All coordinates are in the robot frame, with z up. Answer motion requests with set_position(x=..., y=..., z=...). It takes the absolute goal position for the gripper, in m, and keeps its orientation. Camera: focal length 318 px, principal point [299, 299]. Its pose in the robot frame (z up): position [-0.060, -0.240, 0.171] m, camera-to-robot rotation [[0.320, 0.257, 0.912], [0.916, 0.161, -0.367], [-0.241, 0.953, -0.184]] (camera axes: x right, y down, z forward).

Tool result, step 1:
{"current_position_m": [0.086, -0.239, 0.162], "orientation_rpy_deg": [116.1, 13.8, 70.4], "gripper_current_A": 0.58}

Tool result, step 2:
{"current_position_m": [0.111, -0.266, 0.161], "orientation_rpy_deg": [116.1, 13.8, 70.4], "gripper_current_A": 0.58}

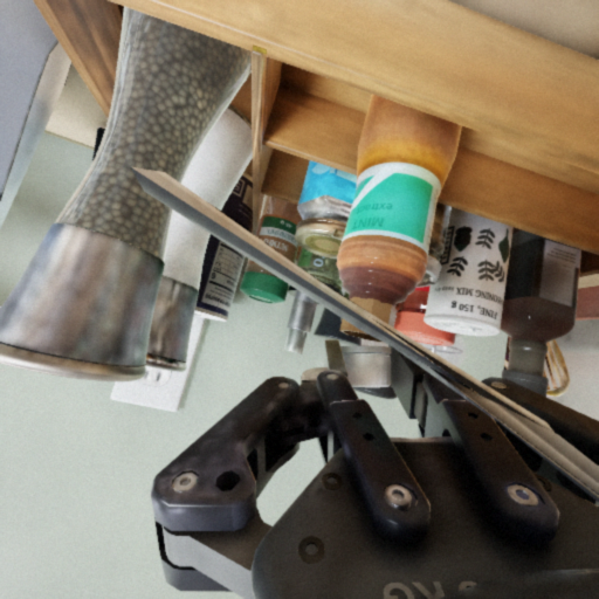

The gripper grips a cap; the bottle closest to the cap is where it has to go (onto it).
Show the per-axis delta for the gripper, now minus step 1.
[0.025, -0.027, -0.001]
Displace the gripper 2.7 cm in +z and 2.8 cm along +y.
set_position(x=0.111, y=-0.238, z=0.188)
